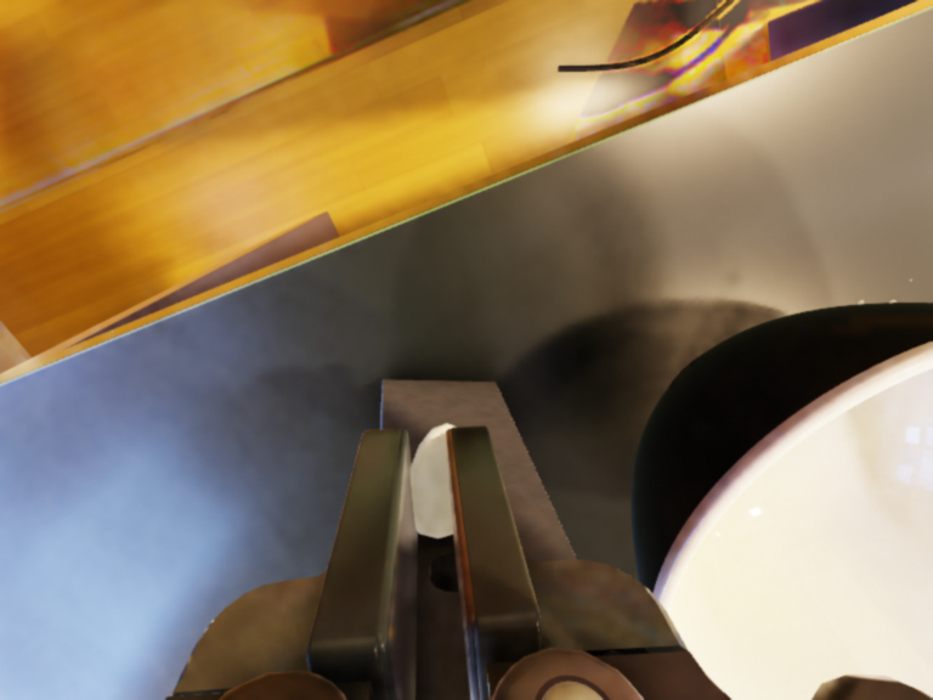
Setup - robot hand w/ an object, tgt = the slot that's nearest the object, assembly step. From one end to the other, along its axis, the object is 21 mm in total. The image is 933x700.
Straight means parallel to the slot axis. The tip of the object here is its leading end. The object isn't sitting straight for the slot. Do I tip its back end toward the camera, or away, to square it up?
Toward
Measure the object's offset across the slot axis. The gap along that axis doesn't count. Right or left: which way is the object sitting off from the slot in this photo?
left
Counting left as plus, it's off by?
7.6 mm
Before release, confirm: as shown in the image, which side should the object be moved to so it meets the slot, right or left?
Right
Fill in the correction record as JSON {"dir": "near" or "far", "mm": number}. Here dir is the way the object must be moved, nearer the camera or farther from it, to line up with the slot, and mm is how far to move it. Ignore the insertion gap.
{"dir": "near", "mm": 2.8}
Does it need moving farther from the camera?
No.
